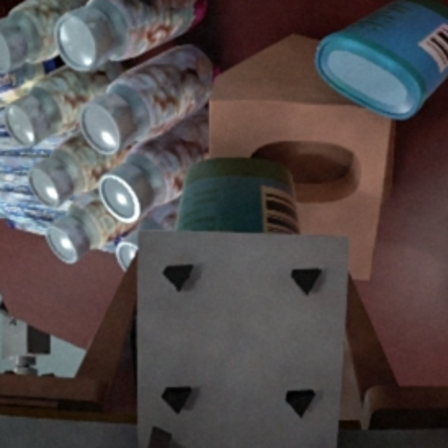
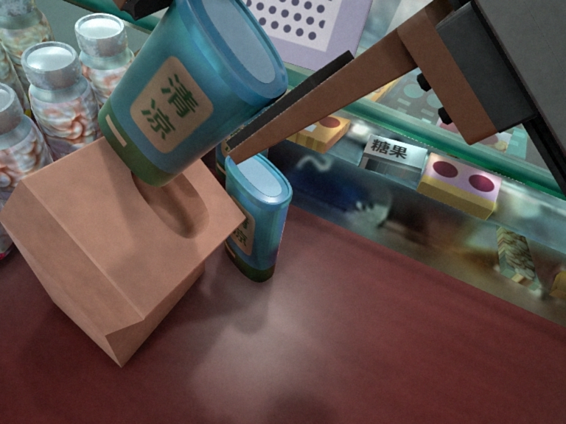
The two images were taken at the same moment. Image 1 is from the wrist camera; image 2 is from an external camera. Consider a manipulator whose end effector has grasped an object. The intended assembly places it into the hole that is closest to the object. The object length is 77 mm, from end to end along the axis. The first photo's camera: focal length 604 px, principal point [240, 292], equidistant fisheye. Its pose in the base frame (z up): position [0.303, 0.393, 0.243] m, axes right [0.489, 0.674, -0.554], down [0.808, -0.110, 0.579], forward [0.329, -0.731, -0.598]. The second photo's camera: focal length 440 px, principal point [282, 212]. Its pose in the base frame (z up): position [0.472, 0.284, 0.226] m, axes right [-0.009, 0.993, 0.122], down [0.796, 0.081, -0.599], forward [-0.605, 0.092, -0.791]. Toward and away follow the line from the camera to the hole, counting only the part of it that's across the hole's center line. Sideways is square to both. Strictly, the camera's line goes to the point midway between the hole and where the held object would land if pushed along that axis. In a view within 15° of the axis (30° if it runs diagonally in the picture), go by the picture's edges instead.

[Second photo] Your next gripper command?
Tilt the object's back end 5 deg away from the camera, pivoting on its leading end. Move the object 24.4 mm down in the image. Then slide it straight in.
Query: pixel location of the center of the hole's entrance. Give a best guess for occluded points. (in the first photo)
[304, 172]
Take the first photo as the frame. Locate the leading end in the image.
[238, 183]
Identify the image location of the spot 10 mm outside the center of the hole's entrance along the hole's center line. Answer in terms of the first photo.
[306, 182]
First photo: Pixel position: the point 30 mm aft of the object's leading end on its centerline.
[237, 226]
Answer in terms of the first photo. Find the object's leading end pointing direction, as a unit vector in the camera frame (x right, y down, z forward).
[0.00, -0.60, 0.80]
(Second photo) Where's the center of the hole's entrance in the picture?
[171, 195]
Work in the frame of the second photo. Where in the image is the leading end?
[138, 144]
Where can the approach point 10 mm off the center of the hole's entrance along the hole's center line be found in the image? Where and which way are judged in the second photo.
[183, 186]
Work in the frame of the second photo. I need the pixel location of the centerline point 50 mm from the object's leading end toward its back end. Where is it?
[195, 84]
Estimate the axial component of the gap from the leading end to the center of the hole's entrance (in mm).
7.5 mm
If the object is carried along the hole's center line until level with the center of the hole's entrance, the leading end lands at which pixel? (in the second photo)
[131, 152]
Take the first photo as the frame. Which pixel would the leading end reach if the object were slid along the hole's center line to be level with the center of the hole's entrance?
[239, 176]
